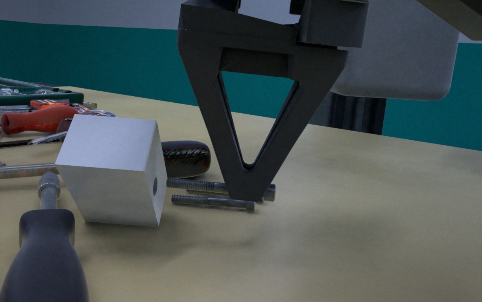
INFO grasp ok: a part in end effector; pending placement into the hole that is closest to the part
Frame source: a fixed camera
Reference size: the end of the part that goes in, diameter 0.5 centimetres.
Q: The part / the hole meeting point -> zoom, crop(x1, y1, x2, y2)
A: crop(140, 120, 250, 230)
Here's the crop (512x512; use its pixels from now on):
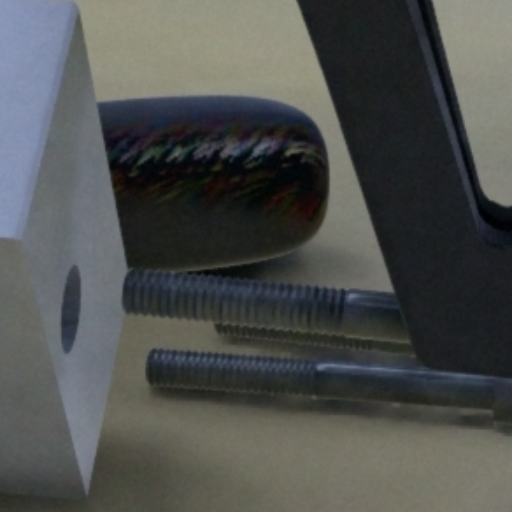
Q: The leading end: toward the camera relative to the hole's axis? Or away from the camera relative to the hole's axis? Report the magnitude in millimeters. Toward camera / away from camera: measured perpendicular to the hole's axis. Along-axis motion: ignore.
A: Toward, 2.3 mm
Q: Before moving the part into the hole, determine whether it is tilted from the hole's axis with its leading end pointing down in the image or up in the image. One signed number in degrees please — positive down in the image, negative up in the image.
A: -1
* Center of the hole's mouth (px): [71, 309]
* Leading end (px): [125, 290]
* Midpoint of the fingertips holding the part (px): [488, 363]
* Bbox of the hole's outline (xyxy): [60, 264, 80, 354]
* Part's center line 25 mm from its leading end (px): [368, 314]
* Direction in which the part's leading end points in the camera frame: [-1.00, -0.10, 0.01]
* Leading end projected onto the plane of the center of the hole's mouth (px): [68, 286]
